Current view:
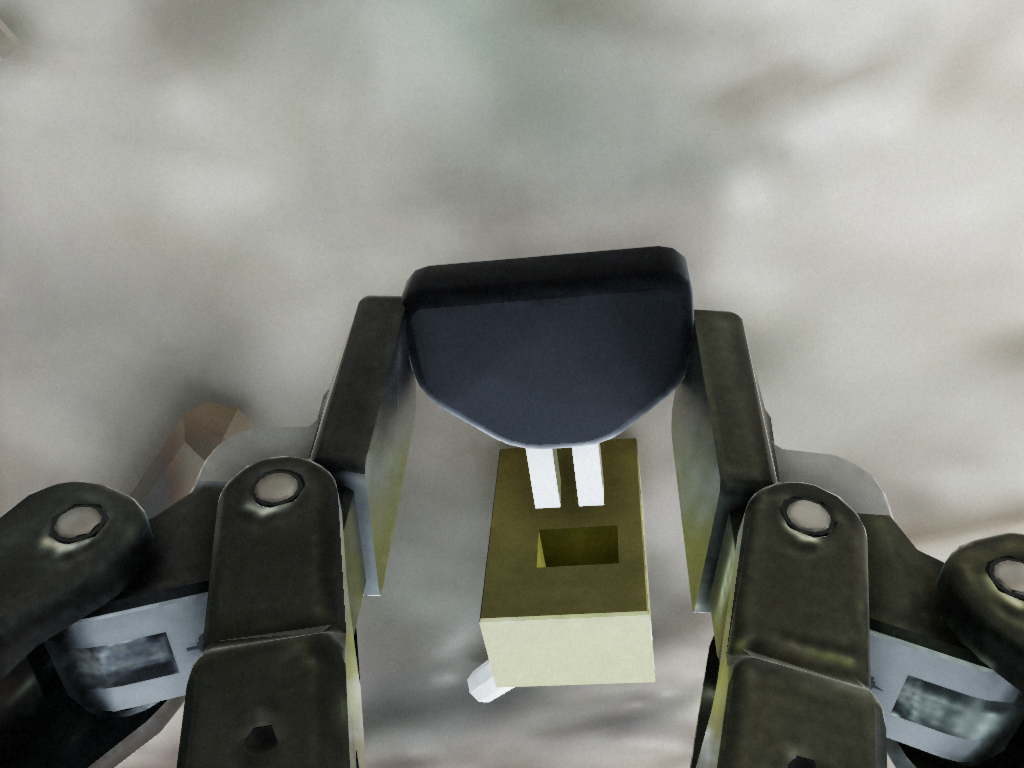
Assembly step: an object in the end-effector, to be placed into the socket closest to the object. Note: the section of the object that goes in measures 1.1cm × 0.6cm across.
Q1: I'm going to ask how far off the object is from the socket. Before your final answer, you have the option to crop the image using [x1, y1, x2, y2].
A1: [390, 280, 810, 700]
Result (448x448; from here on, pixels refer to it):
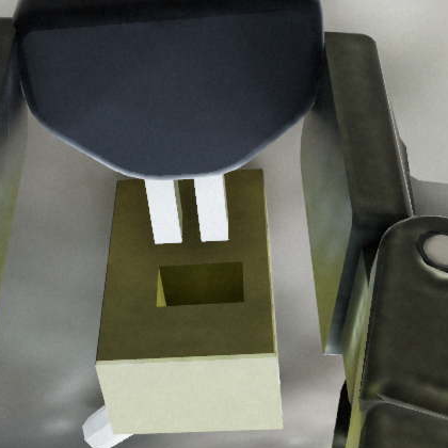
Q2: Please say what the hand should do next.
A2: It's lined up and straight, so slide it straight in.
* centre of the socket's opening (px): [200, 283]
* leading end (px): [191, 227]
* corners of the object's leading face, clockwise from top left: [156, 216], [227, 212], [228, 240], [155, 243]
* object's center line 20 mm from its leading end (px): [178, 123]
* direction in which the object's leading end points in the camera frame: [0.13, 0.80, 0.59]
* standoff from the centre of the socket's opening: 12.3 mm
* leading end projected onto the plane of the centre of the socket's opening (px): [200, 284]
